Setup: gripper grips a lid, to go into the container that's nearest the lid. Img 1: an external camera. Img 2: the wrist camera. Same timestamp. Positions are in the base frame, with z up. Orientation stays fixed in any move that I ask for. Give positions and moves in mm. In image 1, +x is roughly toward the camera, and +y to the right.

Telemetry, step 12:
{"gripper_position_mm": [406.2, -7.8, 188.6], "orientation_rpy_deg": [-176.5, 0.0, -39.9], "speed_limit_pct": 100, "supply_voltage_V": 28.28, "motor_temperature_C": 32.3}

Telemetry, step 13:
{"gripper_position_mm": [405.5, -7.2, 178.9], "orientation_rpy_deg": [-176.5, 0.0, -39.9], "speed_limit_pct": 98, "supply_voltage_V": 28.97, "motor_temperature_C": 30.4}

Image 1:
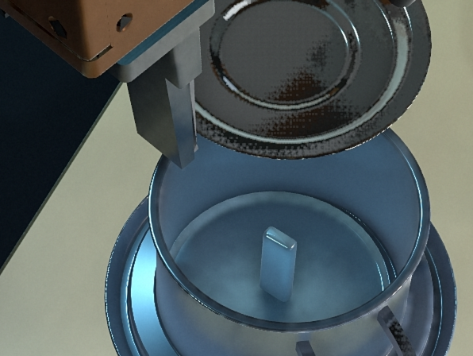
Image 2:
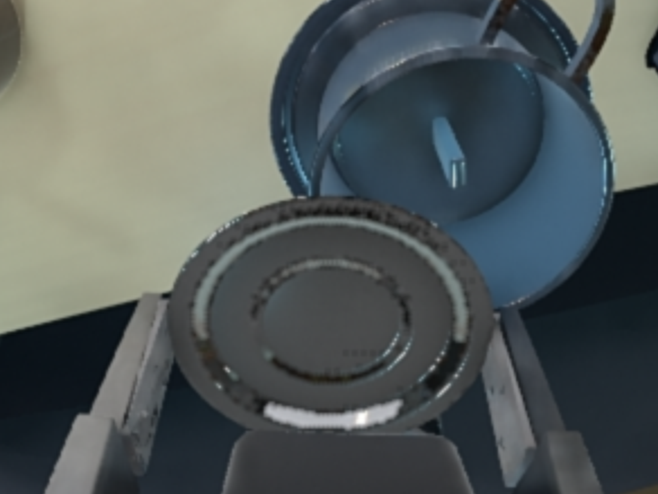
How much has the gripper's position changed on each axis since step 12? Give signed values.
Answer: [-0.7, 0.6, -9.7]
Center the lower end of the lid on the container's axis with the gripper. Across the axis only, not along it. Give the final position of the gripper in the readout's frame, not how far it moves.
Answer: [446.5, -2.7, 178.9]
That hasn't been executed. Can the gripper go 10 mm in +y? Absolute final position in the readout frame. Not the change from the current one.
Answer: [405.5, 2.8, 178.9]
